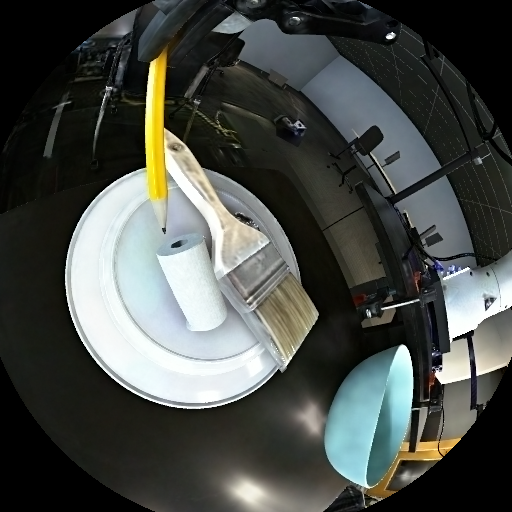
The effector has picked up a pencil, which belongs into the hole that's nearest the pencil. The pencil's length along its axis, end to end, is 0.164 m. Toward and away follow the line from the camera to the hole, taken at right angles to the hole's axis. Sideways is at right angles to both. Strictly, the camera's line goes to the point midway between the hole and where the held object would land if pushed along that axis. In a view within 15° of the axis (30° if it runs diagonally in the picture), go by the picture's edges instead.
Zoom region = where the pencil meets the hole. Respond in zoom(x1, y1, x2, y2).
zoom(100, 140, 240, 280)
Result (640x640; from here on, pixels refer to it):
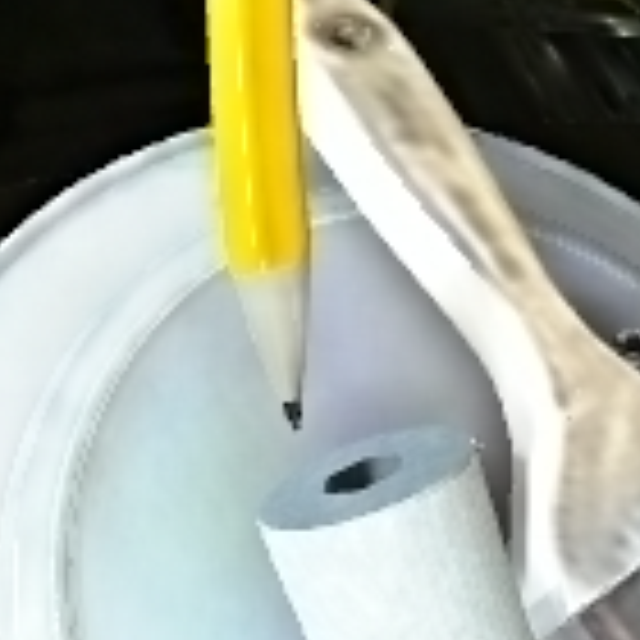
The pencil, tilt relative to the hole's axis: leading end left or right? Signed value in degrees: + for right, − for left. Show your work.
Leading end at (296, 430)
30 mm back along its center line: (254, 73)
If it were straight, that would be at (198, 80)
The difference has a component of 56.3 px right
At about 12.49 px/mm, that's 56.3 / 12.49 = 4.5 mm
Its tail end leans asin(4.5 / 30) = 9° that way, so its leading end points left
So: -9
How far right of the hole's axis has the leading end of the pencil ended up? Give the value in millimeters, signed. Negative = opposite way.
-4.3
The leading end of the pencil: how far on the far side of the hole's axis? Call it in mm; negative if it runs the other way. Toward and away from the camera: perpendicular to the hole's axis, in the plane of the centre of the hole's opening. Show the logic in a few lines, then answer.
Leading end at (296, 430), hole at (362, 473)
Gap along the axis ≈ 7.2 mm
Pushed straight in, it lands at (324, 507)
Its miss has a component of 17.5 px closer to the camera
Scale that way ≈ 3.61 px/mm
Offset = 17.5 / 3.61 = 4.8 mm
So: -4.8
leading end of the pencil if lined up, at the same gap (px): (338, 401)
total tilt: 10°
